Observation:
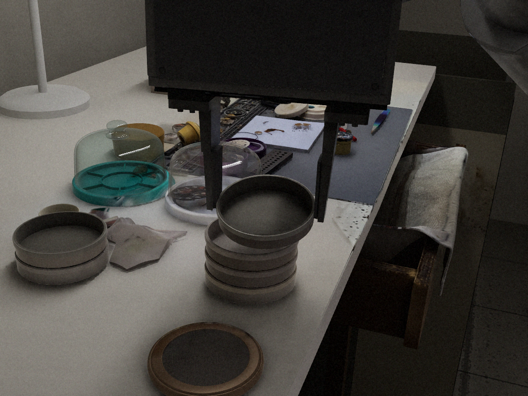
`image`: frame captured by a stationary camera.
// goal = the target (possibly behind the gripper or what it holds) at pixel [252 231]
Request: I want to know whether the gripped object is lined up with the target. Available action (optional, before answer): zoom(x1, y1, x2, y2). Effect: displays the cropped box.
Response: zoom(170, 70, 400, 300)
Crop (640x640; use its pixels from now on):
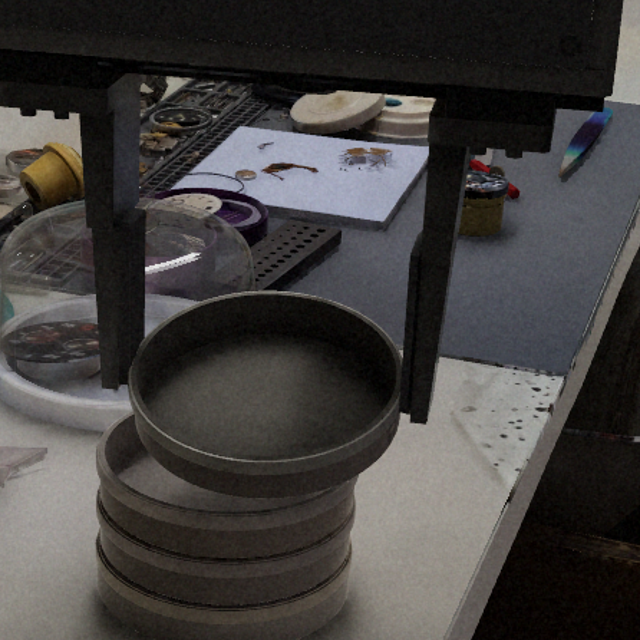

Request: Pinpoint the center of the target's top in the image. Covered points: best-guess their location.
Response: (228, 449)

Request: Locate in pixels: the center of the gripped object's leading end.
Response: (267, 411)

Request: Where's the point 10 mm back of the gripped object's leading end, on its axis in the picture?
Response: (266, 380)

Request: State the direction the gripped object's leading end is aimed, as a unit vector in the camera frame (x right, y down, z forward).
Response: [0.02, 0.79, 0.61]

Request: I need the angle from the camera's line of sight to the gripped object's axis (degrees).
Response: 50

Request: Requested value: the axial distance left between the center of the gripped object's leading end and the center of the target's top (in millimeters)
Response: 17

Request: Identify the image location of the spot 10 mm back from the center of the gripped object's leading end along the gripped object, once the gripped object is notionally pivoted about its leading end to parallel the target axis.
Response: (268, 375)

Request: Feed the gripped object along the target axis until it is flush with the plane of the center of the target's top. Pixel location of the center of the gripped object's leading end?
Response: (265, 468)

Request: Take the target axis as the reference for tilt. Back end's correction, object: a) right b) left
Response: a

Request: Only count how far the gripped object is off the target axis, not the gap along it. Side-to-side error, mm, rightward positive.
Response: 10 mm

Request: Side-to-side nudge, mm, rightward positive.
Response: -10 mm

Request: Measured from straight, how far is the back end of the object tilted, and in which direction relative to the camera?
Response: 13°, toward the camera

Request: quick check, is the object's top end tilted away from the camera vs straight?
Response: no

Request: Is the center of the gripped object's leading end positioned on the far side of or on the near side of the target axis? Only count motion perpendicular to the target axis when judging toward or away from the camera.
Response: Near side

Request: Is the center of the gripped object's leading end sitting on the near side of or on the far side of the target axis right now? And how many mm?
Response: 10 mm to the near side
